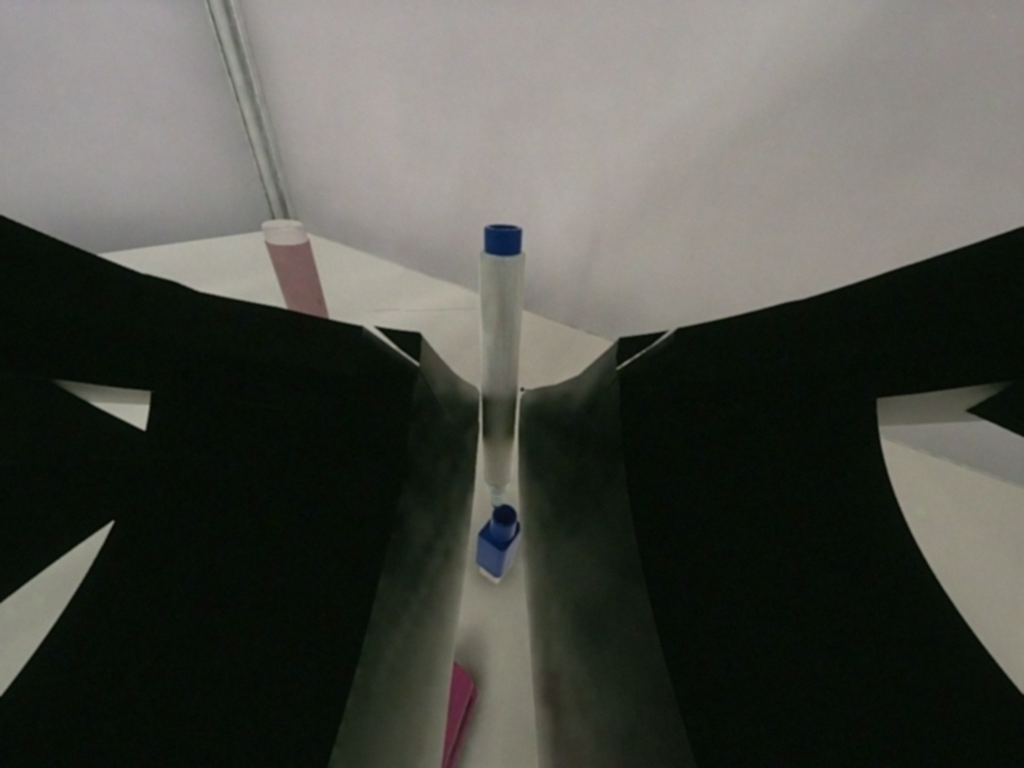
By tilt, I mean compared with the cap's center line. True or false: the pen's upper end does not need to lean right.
false
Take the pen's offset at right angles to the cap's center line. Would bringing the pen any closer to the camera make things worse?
Yes
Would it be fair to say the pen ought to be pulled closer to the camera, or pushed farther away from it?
pushed
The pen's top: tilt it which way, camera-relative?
Toward the camera.
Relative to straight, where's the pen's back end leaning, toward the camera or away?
It's leaning away from the camera.
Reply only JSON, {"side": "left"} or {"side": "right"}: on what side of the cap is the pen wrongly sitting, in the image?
{"side": "left"}
